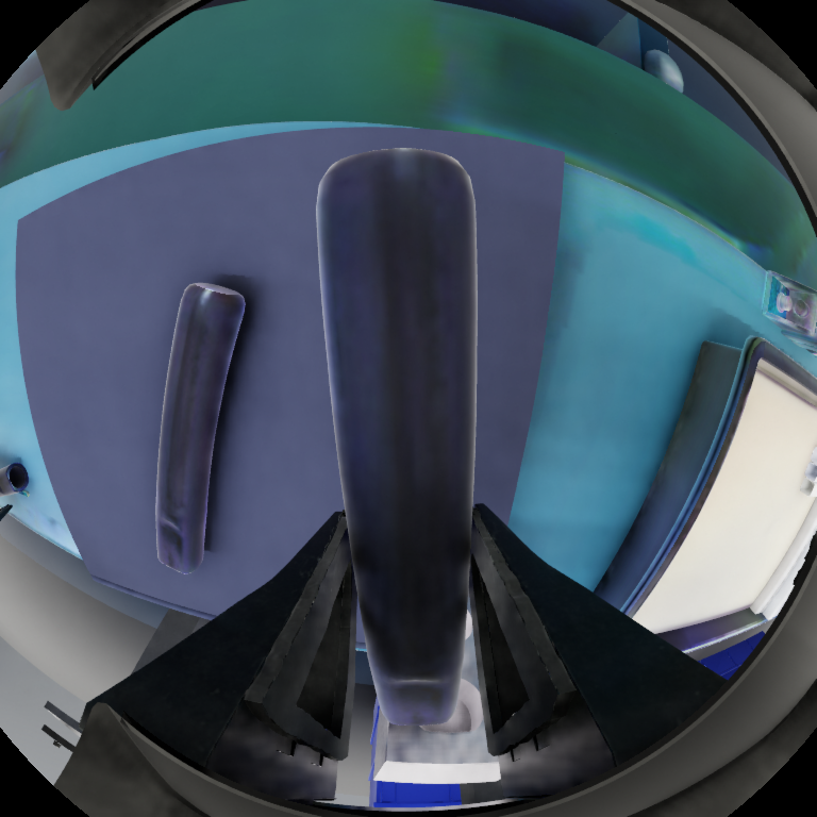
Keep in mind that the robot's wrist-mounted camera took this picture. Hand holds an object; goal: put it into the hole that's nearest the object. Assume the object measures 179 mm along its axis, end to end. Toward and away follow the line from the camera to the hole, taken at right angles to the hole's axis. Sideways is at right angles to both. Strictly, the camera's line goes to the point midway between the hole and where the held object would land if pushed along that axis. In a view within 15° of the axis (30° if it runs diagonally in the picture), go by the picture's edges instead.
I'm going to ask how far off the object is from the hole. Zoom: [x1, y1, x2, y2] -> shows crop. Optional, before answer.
[230, 467, 580, 817]
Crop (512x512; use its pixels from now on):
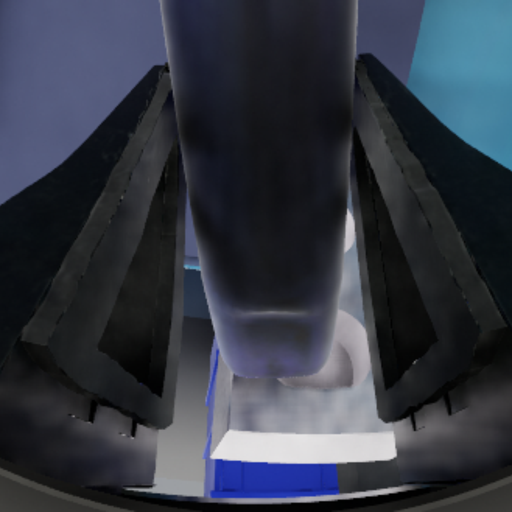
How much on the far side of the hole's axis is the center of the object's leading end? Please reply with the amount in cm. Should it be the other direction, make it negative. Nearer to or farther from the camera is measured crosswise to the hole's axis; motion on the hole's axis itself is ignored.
-0.80
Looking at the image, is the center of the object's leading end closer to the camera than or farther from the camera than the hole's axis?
closer
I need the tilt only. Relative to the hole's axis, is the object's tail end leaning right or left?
left
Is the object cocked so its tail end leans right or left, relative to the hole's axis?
left
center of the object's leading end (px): [276, 339]
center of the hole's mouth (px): [319, 348]
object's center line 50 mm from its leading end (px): [271, 247]
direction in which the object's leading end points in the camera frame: [0.04, 0.95, 0.30]
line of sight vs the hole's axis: 29°
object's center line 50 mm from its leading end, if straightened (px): [321, 250]
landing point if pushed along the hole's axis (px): [270, 349]
